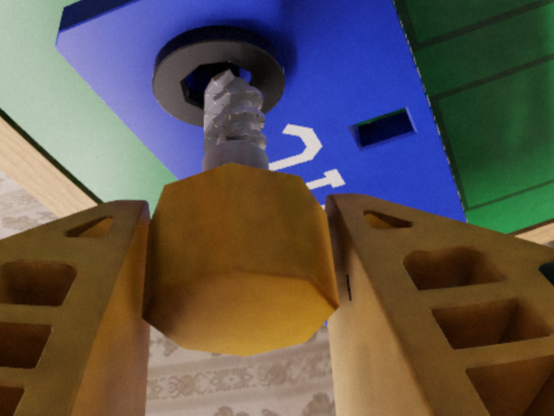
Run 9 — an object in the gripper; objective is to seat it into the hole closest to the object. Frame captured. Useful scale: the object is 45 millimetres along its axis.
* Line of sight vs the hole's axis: 48 degrees
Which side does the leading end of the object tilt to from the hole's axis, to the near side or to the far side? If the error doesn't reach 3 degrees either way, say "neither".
Far side
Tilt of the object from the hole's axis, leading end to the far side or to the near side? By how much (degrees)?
Far side, 6 degrees
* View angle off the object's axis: 42 degrees
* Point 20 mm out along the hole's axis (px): x=221, y=181
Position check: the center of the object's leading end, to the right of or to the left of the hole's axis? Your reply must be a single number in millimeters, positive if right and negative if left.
2.6
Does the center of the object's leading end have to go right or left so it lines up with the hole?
Left
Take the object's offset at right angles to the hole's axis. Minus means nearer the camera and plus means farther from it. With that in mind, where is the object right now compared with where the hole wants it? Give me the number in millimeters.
-1.5 mm
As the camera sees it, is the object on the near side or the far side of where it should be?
the near side
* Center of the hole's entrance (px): x=218, y=87
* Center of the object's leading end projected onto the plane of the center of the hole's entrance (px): x=232, y=81
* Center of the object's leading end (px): x=233, y=88
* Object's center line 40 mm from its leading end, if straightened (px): x=244, y=300
